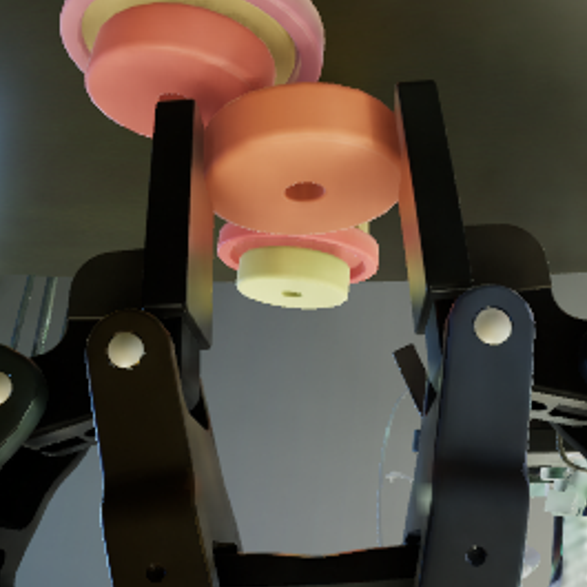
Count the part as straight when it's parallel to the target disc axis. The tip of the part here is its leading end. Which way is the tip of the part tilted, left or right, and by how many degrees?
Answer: Left, 7 degrees
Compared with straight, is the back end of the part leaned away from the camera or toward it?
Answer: Toward the camera
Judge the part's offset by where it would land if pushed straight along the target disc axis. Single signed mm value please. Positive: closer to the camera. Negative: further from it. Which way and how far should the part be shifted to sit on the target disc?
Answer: -5
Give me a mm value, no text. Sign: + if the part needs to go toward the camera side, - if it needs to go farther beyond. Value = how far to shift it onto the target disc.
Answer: -5
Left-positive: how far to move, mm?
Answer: 25 mm
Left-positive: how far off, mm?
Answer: -25 mm
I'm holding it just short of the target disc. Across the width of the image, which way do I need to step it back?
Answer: To the left.
